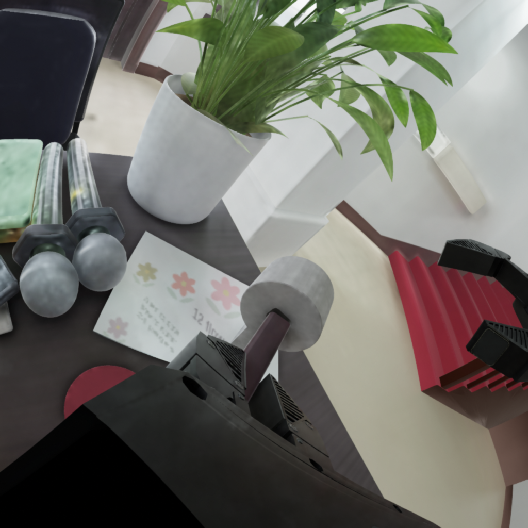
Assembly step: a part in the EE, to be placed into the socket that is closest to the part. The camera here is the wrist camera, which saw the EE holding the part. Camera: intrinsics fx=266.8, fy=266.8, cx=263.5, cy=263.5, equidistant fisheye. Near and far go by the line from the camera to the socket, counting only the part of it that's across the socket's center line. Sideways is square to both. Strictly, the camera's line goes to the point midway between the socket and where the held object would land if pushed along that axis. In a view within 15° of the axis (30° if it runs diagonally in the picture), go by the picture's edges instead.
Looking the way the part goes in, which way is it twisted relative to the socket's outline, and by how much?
Counterclockwise, 11°
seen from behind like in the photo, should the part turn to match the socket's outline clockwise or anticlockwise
clockwise
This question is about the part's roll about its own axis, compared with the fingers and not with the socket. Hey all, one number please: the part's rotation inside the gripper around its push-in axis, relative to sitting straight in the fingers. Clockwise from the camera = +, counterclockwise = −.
-9°
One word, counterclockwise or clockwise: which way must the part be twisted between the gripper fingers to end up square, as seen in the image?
clockwise
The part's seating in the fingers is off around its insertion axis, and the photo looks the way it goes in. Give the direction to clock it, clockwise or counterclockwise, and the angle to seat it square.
clockwise, 9°
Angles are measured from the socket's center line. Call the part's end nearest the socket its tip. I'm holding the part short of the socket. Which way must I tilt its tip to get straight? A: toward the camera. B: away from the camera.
A
